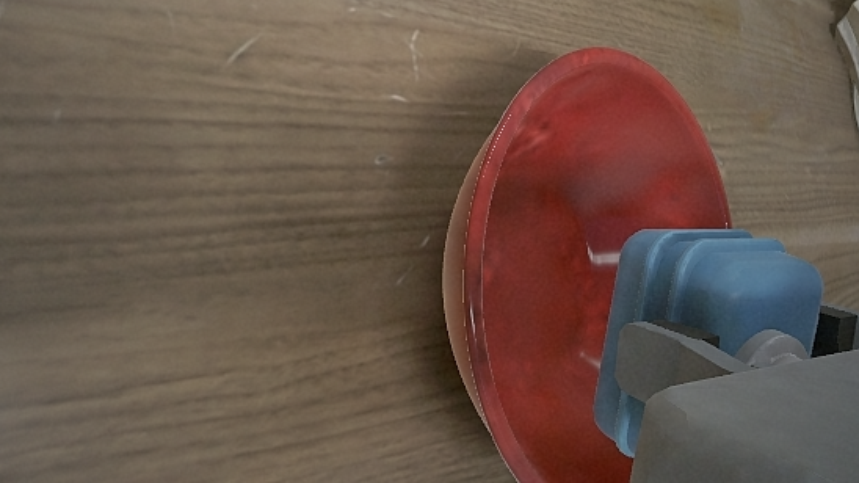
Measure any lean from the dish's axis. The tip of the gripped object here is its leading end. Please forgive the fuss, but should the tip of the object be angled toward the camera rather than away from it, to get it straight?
Yes
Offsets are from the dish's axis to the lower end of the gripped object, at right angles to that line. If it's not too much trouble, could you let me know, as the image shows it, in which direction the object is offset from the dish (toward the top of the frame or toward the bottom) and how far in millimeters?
Toward the bottom of the frame, 13.9 mm
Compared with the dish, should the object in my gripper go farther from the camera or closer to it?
It should go farther from the camera.
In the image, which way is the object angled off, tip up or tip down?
Tip up
